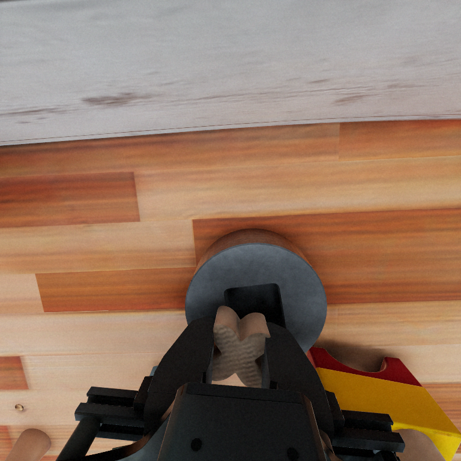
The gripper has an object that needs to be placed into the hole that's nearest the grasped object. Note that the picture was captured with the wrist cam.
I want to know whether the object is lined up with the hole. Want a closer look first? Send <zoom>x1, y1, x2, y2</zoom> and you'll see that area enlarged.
<zoom>180, 260, 320, 400</zoom>
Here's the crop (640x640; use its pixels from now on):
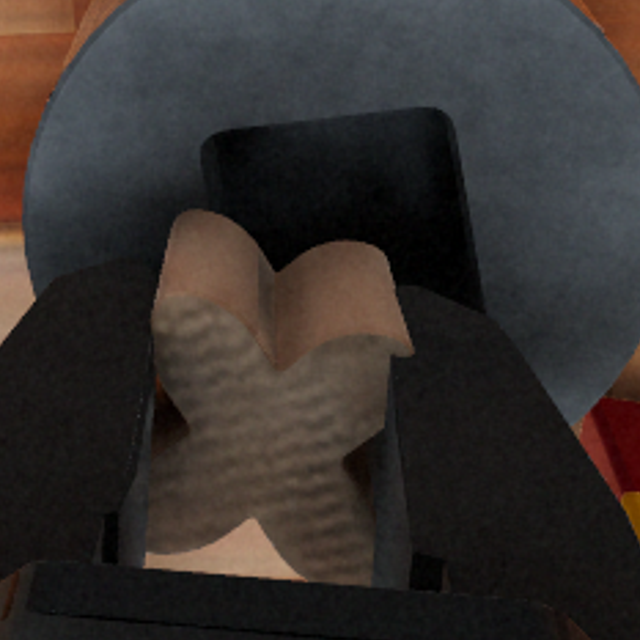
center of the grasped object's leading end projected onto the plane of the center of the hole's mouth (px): (266, 319)
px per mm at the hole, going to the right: 8.9
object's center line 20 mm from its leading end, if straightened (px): (265, 462)

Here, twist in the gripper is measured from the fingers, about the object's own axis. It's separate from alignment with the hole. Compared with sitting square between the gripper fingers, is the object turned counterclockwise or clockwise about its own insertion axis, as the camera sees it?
Clockwise

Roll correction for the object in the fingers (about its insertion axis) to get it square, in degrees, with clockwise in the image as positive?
-5°
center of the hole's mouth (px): (344, 235)

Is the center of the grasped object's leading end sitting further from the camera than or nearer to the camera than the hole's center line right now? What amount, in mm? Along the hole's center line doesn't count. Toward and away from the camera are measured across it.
further, 10.4 mm

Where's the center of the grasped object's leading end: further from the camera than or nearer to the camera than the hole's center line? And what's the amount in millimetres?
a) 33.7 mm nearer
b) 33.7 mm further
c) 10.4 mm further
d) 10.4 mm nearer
c
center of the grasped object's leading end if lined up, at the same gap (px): (345, 250)

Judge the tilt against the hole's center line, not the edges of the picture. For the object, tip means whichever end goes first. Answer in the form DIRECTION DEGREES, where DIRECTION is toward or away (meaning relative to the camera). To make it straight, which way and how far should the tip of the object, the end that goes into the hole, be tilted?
toward 12

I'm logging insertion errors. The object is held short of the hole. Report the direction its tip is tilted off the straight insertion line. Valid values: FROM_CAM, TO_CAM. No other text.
FROM_CAM
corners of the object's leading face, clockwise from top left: (174, 205), (397, 244), (358, 467), (137, 428)
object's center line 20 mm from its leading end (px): (267, 422)
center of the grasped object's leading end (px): (266, 336)

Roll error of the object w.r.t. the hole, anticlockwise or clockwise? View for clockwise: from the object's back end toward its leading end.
clockwise

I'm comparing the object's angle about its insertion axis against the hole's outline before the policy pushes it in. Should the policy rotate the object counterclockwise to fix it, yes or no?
Yes.
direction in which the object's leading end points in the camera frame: [0.03, -0.03, 1.00]
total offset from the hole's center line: 13.9 mm
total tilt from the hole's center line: 12°
